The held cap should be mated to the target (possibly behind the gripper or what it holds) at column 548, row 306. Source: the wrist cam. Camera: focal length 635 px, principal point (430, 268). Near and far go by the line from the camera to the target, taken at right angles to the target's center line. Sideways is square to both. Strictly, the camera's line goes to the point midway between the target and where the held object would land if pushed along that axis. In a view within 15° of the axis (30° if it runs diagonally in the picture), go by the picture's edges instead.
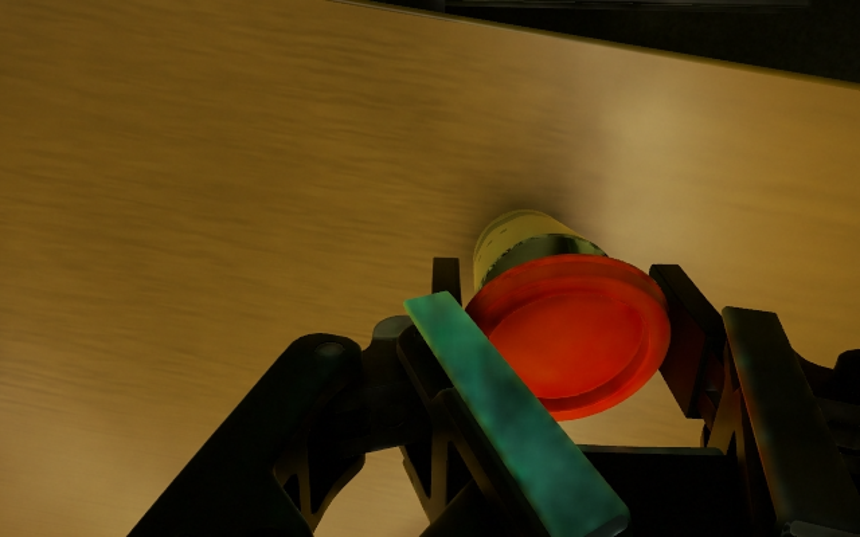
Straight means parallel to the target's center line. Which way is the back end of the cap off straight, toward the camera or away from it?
Away from the camera, by 21°.

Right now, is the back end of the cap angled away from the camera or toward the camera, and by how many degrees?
Away from the camera, 21 degrees

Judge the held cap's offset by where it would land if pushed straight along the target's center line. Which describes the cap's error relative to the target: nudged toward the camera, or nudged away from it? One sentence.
It's nudged toward the camera.

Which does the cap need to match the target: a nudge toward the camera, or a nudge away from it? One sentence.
It needs a nudge away from the camera.
